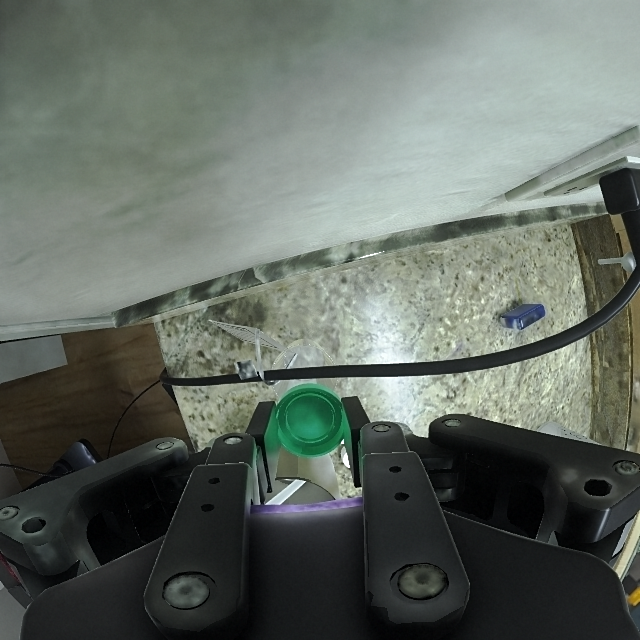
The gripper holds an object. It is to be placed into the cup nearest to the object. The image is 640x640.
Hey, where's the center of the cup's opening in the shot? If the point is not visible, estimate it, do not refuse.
[304, 377]
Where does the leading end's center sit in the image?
[309, 416]
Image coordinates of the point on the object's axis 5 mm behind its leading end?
[310, 420]
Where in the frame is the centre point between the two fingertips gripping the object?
[310, 421]
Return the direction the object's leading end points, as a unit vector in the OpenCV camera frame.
[-0.03, -0.02, 1.00]
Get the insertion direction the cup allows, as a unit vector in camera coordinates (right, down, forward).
[-0.05, -0.05, 1.00]
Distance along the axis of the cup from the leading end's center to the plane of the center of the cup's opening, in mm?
Can't tell exactly from nearly end-on: probably 97 to 122 mm. A side view would help.
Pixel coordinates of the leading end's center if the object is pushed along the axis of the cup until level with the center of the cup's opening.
[307, 365]
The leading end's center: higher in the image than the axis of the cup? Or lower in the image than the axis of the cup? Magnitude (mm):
higher, 9.5 mm
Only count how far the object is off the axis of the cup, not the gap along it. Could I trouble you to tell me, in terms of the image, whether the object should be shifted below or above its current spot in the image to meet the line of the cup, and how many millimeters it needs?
Below, 9.5 mm
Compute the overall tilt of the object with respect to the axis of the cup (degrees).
2°
